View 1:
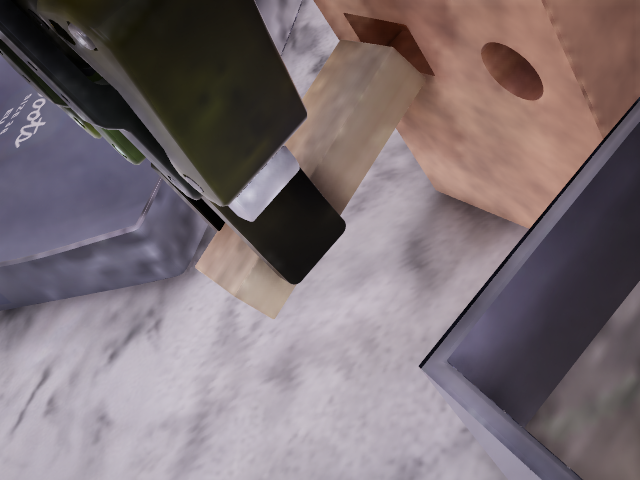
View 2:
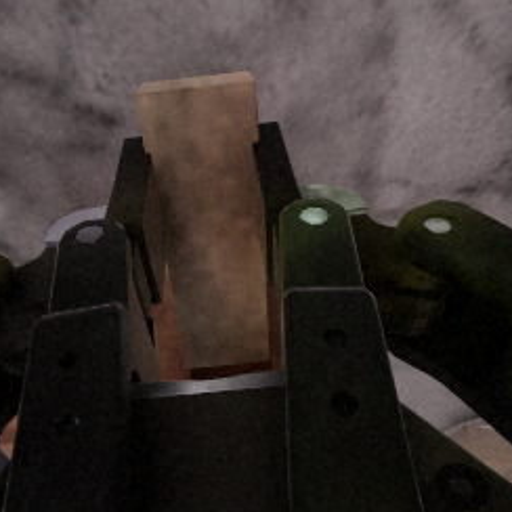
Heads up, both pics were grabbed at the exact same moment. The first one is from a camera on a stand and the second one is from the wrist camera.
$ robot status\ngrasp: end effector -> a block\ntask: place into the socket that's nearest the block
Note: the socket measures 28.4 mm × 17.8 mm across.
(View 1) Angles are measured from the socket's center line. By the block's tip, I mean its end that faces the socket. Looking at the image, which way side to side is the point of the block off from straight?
Left
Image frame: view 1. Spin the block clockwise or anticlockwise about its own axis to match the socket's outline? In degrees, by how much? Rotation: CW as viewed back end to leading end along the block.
4° clockwise
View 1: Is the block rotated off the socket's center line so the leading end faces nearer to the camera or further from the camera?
nearer
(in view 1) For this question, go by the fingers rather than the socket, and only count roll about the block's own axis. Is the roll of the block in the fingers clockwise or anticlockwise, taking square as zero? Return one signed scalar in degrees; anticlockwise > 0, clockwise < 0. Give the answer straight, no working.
+1
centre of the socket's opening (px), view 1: [388, 43]
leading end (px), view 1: [382, 58]
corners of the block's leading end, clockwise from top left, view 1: [340, 38], [393, 46], [427, 79], [373, 68]
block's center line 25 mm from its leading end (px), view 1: [333, 135]
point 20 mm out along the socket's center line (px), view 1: [339, 94]
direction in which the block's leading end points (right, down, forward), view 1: [0.53, -0.84, 0.06]
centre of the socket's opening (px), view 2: [229, 362]
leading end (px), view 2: [227, 350]
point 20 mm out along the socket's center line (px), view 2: [224, 319]
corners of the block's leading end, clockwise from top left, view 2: [187, 340], [264, 332], [270, 361], [186, 370]
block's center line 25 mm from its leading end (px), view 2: [218, 281]
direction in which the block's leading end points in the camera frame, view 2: [0.09, 0.80, 0.59]
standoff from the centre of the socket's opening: 3.8 mm
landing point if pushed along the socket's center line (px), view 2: [228, 357]
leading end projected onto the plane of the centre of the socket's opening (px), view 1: [391, 48]
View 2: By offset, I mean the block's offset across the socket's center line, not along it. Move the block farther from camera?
No
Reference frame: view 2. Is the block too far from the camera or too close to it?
Too far from the camera, by 1.7 mm.
